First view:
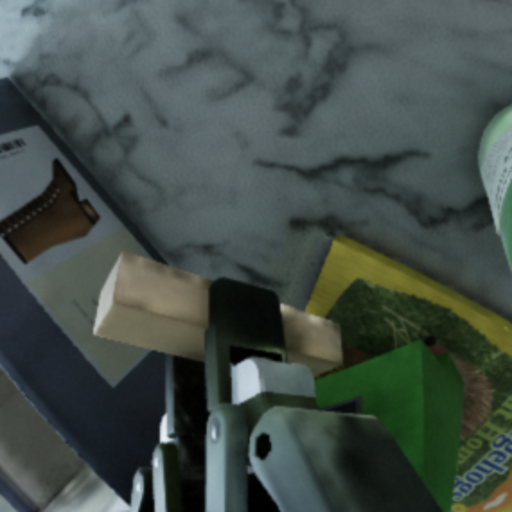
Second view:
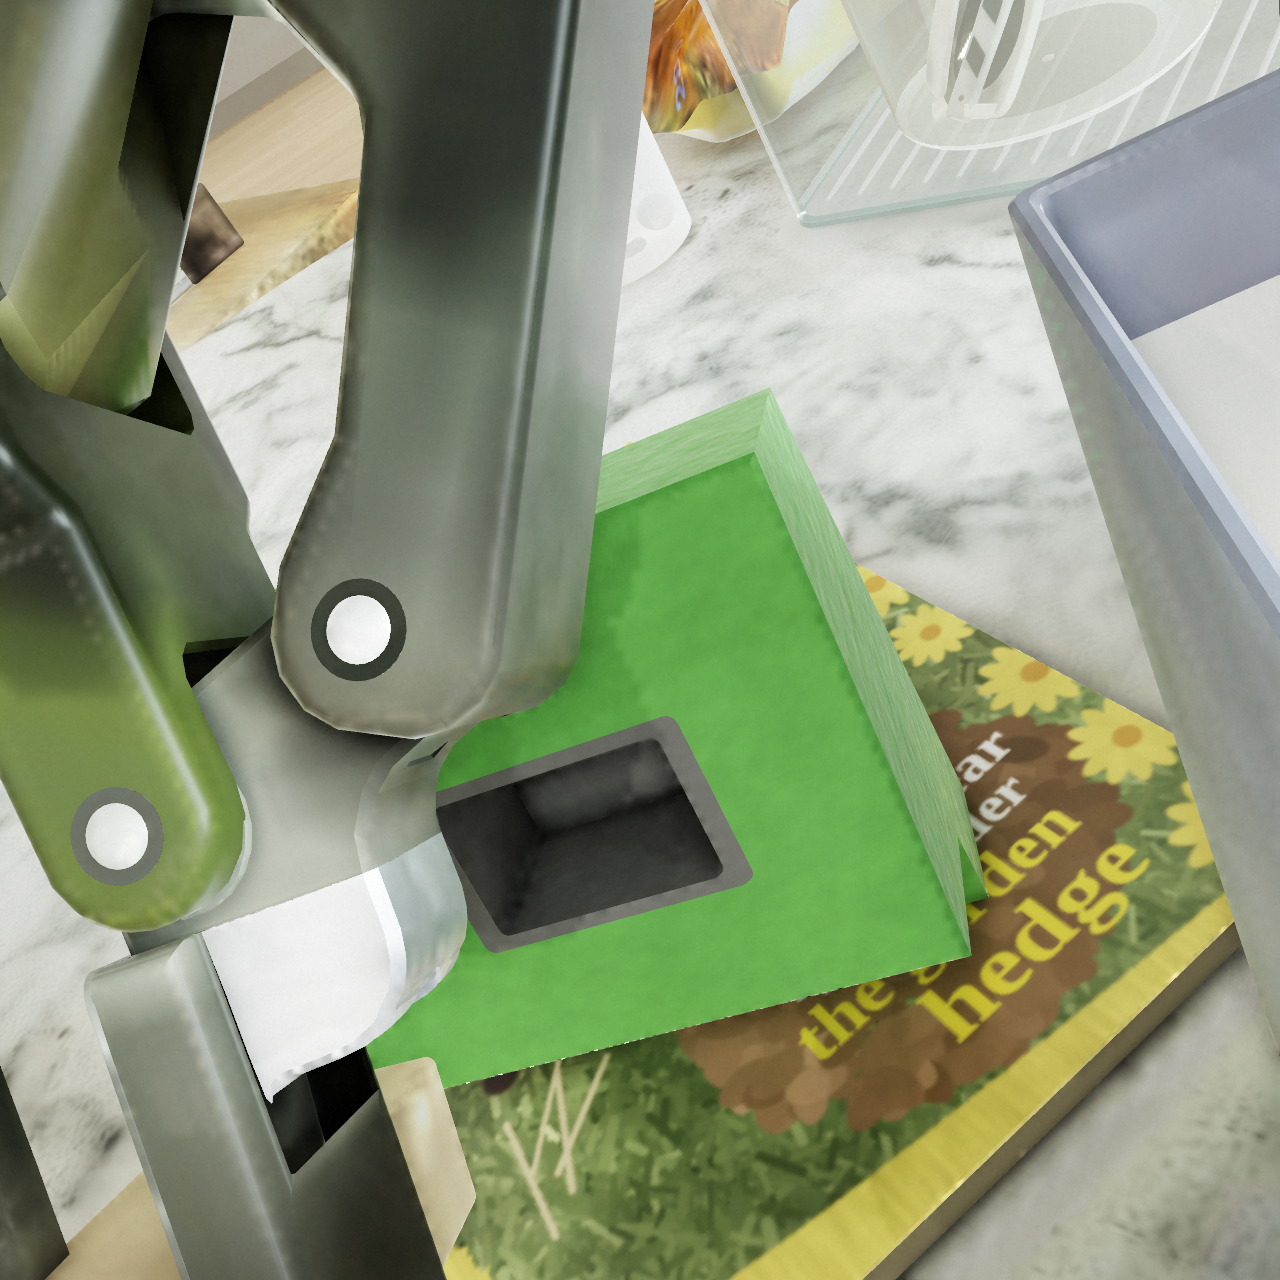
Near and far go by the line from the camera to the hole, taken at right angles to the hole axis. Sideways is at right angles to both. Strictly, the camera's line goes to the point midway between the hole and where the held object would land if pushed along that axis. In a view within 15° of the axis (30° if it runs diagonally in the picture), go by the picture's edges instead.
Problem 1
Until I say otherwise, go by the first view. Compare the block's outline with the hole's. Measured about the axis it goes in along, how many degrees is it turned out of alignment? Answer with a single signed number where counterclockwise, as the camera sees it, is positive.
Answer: -6 degrees

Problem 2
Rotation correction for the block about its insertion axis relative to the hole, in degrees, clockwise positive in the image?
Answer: -6

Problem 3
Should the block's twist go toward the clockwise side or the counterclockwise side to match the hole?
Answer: counterclockwise

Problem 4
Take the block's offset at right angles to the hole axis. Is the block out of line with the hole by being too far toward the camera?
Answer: Yes

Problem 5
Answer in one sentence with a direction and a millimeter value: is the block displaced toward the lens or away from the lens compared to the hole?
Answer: It is displaced 11.4 mm toward the lens.

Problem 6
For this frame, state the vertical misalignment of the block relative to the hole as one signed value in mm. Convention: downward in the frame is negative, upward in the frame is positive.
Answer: +20.0 mm

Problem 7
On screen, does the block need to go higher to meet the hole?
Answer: No

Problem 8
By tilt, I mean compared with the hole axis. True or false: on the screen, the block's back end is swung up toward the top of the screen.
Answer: False

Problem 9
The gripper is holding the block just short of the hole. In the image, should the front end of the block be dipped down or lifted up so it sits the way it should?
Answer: down

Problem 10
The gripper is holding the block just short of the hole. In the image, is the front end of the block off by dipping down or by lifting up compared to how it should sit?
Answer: up
